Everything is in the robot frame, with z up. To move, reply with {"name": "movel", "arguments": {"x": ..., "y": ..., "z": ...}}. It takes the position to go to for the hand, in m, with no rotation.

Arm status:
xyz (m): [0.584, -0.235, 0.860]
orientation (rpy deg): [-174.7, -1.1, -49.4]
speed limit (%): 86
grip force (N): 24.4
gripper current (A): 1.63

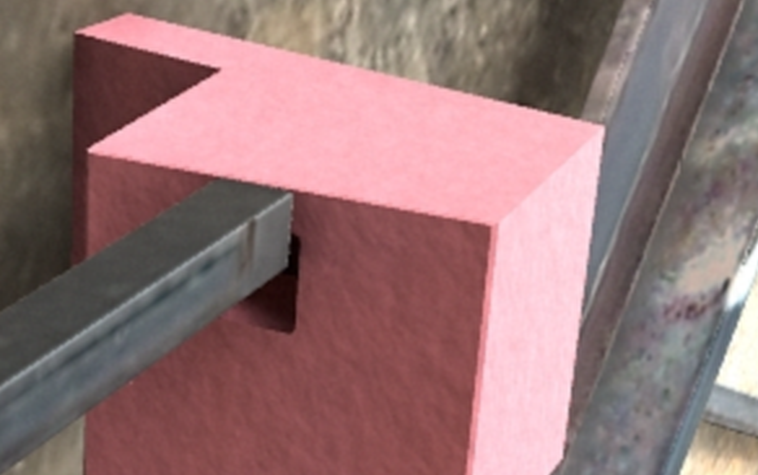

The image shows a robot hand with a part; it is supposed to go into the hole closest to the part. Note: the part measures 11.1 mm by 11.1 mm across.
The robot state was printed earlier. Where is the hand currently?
[0.584, -0.235, 0.860]
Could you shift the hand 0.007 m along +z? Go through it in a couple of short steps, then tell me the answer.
Now at [0.584, -0.235, 0.860]
Move by [0.000, 0.000, 0.007]
x: 0.584 + 0.000 = 0.584
y: -0.235 + 0.000 = -0.235
z: 0.860 + 0.007 = 0.867
Final answer: {"name": "movel", "arguments": {"x": 0.584, "y": -0.235, "z": 0.867}}
